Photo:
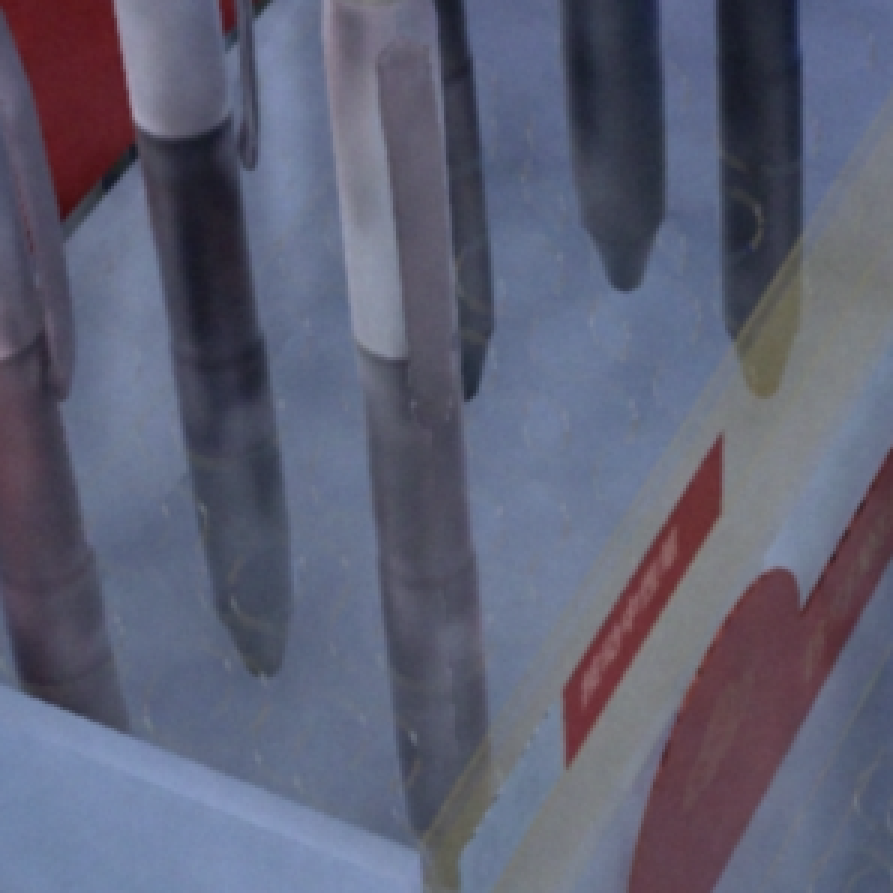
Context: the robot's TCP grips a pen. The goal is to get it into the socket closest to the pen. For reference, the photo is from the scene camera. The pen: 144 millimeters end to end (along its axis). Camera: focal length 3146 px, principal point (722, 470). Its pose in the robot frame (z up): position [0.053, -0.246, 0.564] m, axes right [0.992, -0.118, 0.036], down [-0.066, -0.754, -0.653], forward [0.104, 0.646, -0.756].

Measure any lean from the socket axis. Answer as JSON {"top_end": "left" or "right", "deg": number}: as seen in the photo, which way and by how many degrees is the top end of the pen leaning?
{"top_end": "left", "deg": 3}

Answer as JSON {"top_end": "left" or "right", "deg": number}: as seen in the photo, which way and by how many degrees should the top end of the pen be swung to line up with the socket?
{"top_end": "right", "deg": 3}

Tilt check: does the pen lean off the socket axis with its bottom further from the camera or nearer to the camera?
Further

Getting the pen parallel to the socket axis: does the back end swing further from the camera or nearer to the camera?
Further

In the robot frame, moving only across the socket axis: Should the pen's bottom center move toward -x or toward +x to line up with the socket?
+x

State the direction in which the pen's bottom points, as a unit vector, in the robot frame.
[0.06, 0.08, -0.99]

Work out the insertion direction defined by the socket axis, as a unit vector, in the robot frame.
[0.00, 0.00, -1.00]
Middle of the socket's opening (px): (646, 313)
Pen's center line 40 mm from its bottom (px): (611, 40)
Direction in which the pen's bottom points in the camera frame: [0.02, 0.59, 0.81]
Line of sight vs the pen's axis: 39°
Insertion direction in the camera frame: [-0.04, 0.65, 0.76]
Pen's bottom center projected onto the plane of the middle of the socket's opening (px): (626, 308)
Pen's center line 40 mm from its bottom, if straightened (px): (631, 16)
